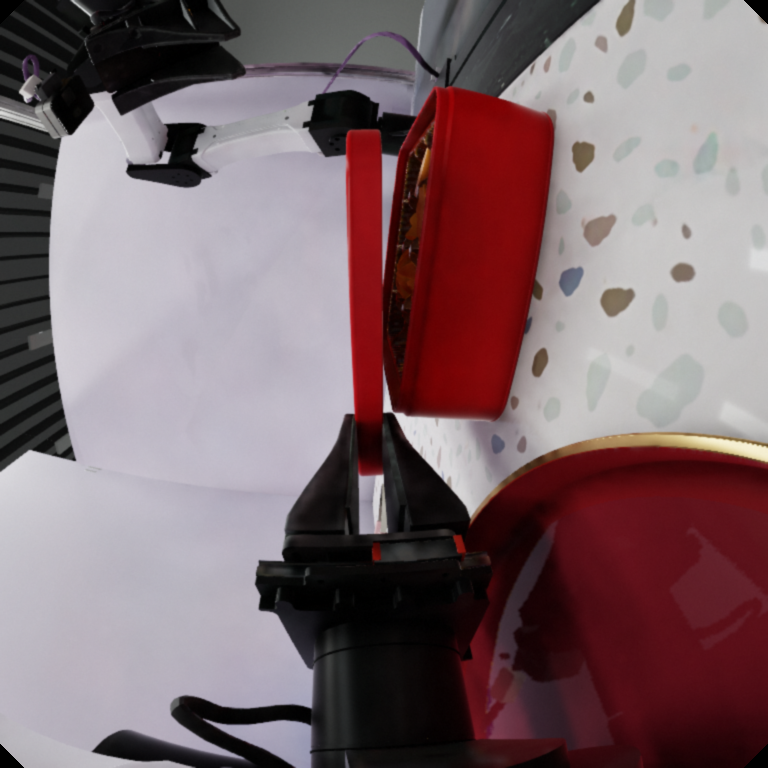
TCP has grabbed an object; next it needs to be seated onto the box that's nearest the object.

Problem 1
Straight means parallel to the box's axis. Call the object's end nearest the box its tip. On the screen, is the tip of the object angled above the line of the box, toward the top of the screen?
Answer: Yes
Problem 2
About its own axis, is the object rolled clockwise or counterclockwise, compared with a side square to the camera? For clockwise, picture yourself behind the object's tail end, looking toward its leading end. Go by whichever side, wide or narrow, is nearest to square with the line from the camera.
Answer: clockwise
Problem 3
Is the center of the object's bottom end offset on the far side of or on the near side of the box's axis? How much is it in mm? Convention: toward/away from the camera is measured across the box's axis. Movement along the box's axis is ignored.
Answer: Unclear from this view: probably between 17 mm to the near side and 7 mm to the far side. A closer look or another angle would help.
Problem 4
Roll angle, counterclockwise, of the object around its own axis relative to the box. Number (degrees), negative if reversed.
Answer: -5.2
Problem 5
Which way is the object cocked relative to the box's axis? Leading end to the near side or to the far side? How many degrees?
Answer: near side, 1.5°
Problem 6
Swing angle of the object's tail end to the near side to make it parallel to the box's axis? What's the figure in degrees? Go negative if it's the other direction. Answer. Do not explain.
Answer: 1.5
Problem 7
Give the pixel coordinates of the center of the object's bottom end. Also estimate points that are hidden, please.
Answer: (376, 289)
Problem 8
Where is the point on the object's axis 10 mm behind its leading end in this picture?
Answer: (361, 289)
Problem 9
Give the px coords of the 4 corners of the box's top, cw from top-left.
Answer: (441, 74), (395, 426), (377, 334), (398, 151)
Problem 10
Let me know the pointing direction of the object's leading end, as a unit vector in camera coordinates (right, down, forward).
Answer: [1.00, -0.03, 0.05]
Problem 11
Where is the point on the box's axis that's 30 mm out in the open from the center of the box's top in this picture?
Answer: (355, 242)
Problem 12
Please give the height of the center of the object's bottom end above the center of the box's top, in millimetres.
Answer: 13 mm
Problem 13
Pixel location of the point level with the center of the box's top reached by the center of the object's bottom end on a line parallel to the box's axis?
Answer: (395, 291)
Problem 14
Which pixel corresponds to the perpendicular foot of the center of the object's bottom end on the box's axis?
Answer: (379, 244)
